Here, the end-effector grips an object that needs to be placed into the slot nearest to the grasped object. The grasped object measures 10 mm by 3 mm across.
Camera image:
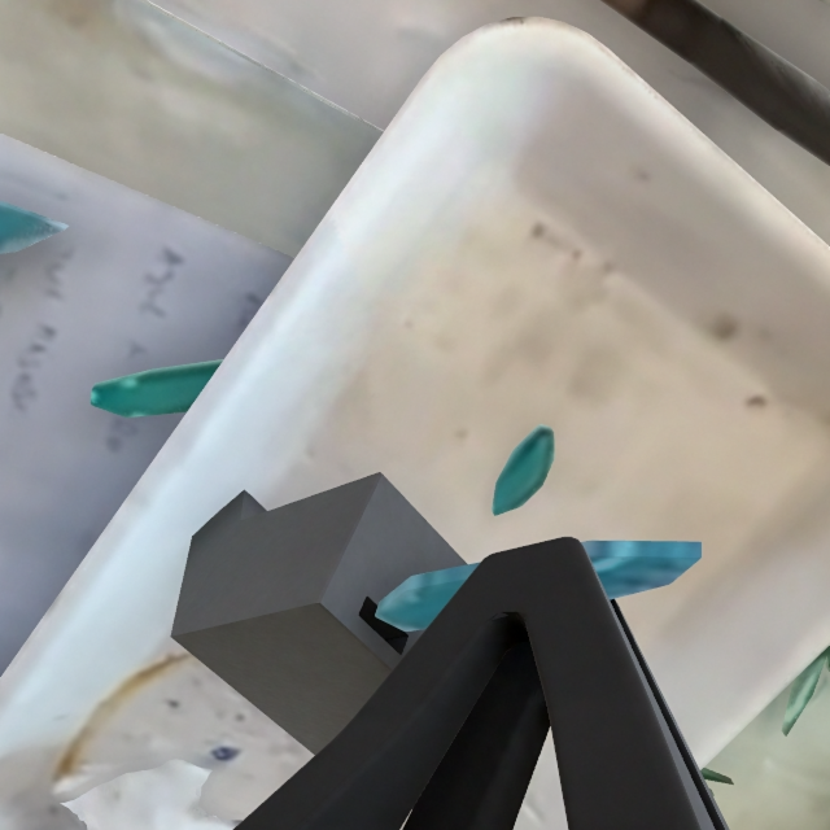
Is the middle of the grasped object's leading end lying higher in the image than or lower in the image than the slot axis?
Higher
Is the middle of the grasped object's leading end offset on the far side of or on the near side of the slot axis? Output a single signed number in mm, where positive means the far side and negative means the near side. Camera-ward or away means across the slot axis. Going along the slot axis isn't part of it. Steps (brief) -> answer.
Leading end at [379, 612], slot at [384, 625]
Gap along the axis ≈ 1.8 mm
Pushed straight in, it lands at [371, 614]
Its miss has a component of 10.2 px to the near side
Scale that way ≈ 4.44 px/mm
Offset = 10.2 / 4.44 = 2.3 mm
So: -2.3
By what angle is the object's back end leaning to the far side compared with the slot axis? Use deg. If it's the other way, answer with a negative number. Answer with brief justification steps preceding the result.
If it were straight, the object would be seen about 45° from end-on
It's seen about 56° from end-on
Its back end leans 56 - 45 = 11° to the far side, so its leading end points to the near side
So: 11
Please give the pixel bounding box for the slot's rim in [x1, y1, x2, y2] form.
[358, 595, 409, 655]
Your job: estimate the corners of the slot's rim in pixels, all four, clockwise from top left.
[366, 595], [409, 635], [401, 655], [358, 615]
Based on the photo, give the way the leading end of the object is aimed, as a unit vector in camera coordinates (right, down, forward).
[-0.84, 0.26, 0.48]
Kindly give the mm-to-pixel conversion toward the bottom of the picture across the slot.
6.4
